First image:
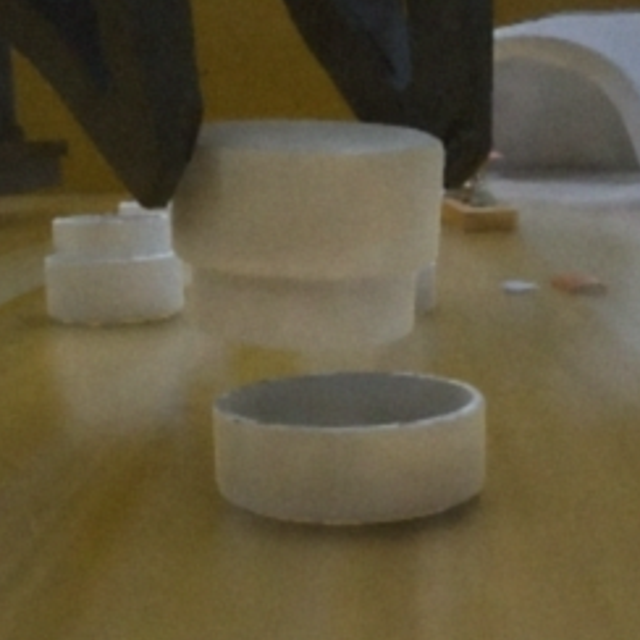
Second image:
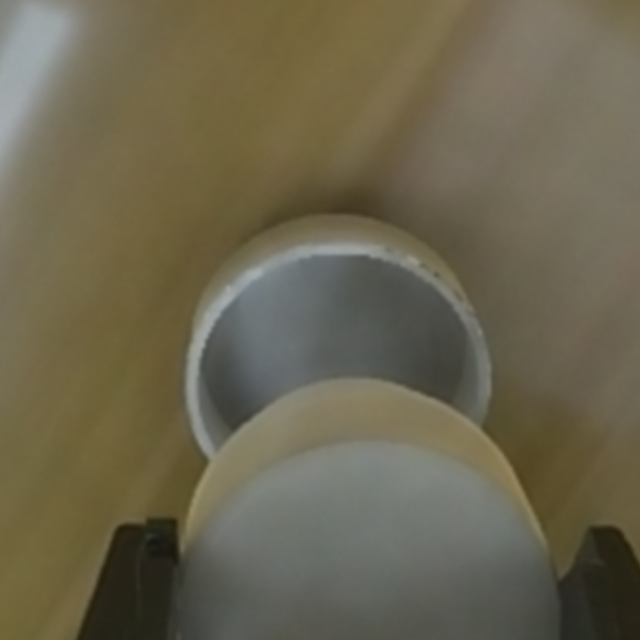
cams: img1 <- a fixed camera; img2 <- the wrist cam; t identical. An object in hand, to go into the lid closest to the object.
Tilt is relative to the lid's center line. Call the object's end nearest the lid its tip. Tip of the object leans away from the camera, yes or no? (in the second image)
Yes
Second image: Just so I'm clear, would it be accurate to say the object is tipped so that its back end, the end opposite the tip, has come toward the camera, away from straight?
Yes
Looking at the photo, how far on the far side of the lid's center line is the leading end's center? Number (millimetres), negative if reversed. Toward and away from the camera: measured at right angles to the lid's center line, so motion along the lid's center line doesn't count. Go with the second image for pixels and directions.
10.0
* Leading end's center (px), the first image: (301, 320)
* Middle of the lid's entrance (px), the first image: (347, 397)
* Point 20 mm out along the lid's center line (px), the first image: (343, 237)
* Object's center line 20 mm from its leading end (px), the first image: (306, 165)
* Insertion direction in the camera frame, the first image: [0.04, 0.98, 0.19]
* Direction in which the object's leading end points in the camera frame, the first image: [-0.02, 0.96, 0.29]
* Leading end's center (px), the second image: (353, 511)
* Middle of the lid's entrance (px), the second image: (337, 387)
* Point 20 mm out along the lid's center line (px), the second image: (350, 479)
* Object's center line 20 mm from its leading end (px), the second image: (365, 604)
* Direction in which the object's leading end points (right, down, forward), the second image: [0.01, -0.12, 0.99]
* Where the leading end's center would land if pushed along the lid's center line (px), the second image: (347, 469)
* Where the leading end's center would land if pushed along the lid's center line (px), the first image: (303, 385)
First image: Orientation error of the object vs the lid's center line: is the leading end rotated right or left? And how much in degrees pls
Left, 4 deg
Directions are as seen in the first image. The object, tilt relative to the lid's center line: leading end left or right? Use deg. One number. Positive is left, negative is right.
4
